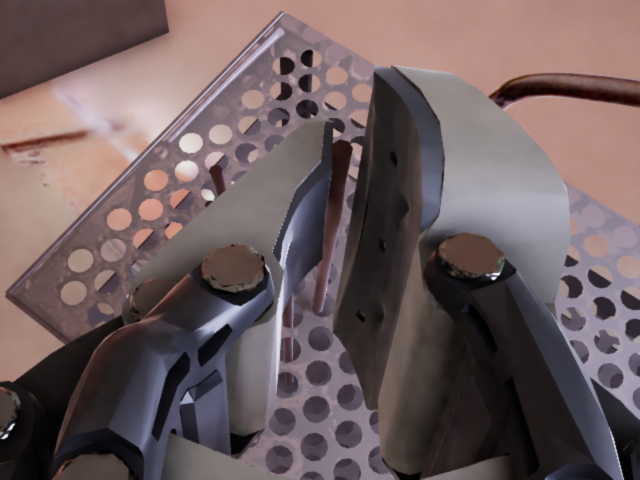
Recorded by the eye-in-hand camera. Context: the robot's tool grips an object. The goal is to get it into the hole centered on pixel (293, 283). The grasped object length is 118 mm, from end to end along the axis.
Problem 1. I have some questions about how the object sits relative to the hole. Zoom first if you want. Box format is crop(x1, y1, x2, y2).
crop(250, 230, 390, 370)
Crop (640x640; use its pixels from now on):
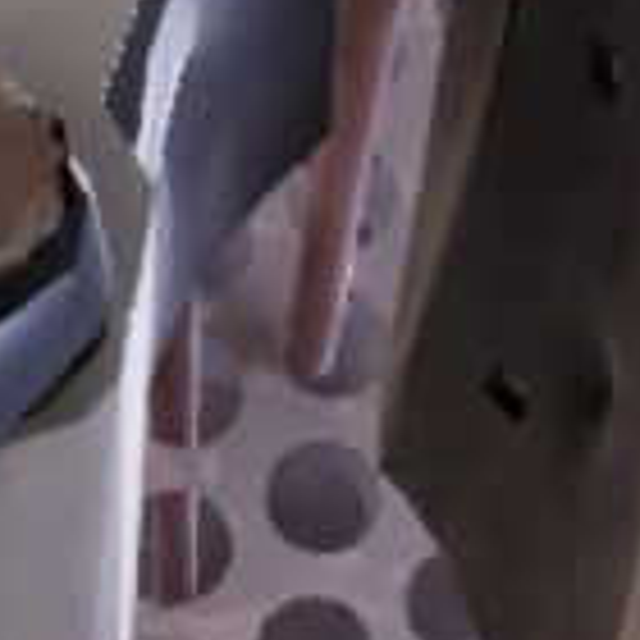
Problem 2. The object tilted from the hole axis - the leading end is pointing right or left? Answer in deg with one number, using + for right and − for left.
-1
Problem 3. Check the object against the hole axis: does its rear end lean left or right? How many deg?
1° right
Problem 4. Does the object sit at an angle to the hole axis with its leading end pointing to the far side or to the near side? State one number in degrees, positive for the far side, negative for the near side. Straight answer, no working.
7
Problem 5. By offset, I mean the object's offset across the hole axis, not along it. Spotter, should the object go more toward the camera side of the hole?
No
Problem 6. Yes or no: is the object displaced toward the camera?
Yes
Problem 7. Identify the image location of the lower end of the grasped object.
[309, 356]
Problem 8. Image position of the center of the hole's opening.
[198, 243]
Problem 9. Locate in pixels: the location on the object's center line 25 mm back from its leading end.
[322, 267]
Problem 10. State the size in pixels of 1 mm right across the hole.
14.4
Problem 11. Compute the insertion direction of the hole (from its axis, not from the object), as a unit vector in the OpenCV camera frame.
[-0.03, 0.41, 0.91]
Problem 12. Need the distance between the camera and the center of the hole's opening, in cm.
24.2 cm
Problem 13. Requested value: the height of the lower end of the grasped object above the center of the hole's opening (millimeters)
3.2
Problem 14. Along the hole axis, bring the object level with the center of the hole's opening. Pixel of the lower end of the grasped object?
[308, 371]
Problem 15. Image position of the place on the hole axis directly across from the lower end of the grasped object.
[197, 226]
